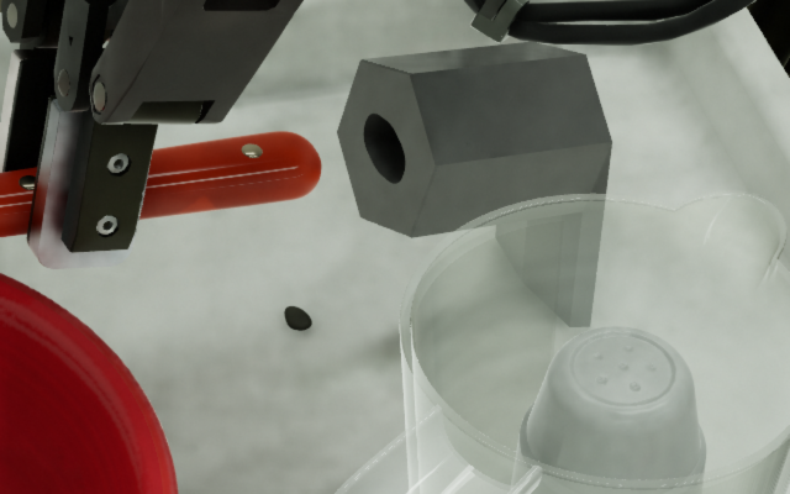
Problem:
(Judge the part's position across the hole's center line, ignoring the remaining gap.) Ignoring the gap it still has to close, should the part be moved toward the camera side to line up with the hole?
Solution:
No
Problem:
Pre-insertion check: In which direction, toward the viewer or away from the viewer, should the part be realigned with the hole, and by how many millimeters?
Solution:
Away from the viewer, 3.6 mm
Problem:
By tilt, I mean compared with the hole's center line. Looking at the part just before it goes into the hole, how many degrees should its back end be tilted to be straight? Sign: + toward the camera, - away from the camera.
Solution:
+7°
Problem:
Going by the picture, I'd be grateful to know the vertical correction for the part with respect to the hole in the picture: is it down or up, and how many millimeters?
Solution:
Up, 0.8 mm
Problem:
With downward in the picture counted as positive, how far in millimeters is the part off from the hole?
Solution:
+0.8 mm
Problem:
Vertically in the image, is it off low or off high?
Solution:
Low
